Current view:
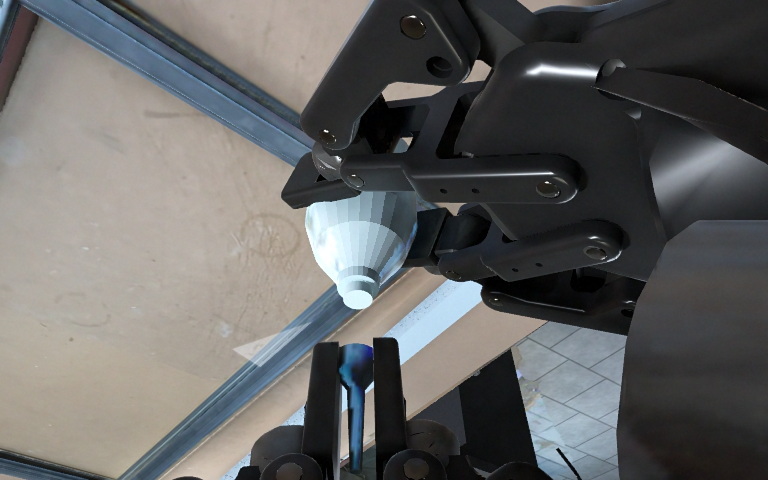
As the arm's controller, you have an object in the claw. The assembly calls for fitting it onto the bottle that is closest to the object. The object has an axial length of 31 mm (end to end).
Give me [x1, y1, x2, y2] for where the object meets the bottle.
[190, 210, 460, 480]
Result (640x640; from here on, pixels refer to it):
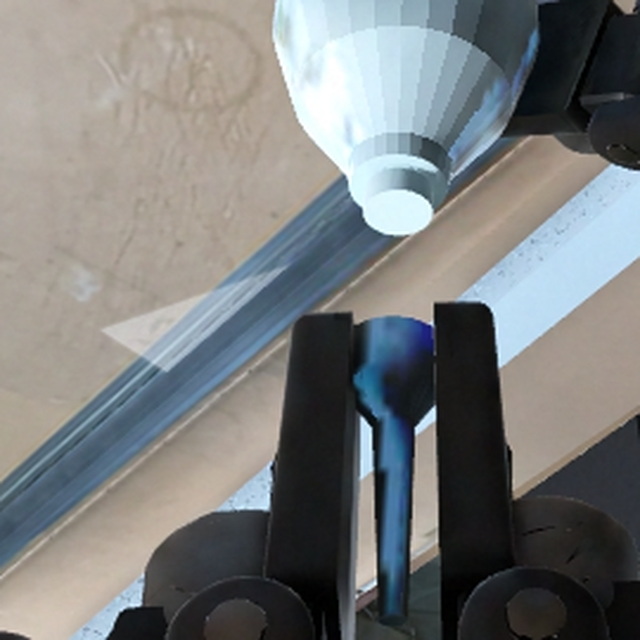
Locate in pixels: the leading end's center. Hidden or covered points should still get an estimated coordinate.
(393, 349)
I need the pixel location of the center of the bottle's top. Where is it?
(398, 213)
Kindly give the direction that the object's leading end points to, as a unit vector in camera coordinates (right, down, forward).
[-0.02, -0.70, 0.72]
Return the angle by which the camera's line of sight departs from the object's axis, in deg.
56
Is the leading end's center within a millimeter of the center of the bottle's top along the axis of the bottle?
no
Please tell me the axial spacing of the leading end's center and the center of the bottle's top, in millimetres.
22.4
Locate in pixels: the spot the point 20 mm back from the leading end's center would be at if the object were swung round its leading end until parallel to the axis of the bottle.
(390, 509)
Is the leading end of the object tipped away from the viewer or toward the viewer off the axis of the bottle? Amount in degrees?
1 degree toward
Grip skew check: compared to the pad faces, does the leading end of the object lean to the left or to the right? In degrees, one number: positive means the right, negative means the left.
1
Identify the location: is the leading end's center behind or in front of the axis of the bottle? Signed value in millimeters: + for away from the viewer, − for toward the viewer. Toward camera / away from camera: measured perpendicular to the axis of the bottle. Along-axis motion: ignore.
-1.9
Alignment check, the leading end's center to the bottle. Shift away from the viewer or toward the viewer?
away
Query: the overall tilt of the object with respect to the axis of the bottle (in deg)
1
